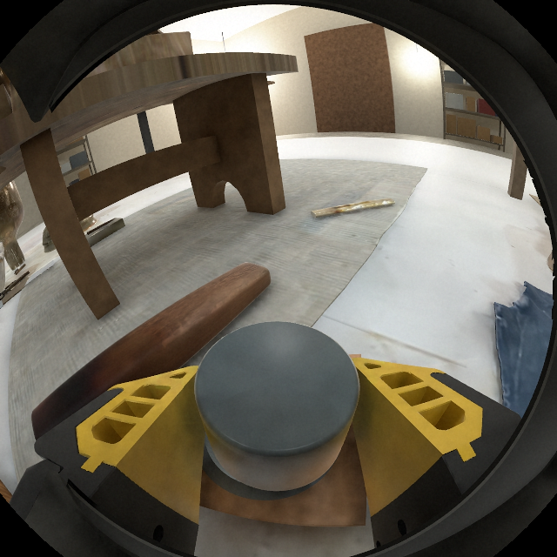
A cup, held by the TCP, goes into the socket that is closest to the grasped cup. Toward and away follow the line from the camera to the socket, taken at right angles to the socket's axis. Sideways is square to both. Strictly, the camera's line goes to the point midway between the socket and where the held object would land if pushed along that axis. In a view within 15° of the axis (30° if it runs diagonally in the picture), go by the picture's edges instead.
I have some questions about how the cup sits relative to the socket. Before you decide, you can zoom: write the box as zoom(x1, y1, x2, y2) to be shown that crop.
zoom(180, 300, 420, 540)
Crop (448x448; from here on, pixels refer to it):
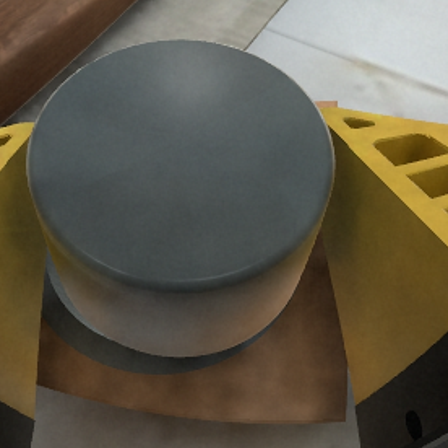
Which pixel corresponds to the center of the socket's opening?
[157, 233]
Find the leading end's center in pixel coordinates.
[179, 238]
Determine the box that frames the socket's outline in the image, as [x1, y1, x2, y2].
[44, 135, 280, 347]
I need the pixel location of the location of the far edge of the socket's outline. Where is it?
[117, 145]
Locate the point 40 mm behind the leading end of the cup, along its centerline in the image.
[180, 150]
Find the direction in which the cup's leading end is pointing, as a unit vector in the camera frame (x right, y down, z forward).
[-0.01, 0.84, 0.54]
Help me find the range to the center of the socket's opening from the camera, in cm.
12.0 cm
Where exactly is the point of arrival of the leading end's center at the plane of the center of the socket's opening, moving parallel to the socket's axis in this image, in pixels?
[182, 244]
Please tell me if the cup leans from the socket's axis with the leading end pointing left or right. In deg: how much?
Left, 8.6°
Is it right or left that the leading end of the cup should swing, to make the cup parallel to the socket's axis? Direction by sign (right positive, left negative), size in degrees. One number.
8.6
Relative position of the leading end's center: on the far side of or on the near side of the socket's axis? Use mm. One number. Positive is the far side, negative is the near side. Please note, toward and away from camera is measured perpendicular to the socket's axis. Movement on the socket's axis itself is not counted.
-5.6
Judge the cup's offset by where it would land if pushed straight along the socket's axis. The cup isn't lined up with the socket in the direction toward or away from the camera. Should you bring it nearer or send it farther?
Farther
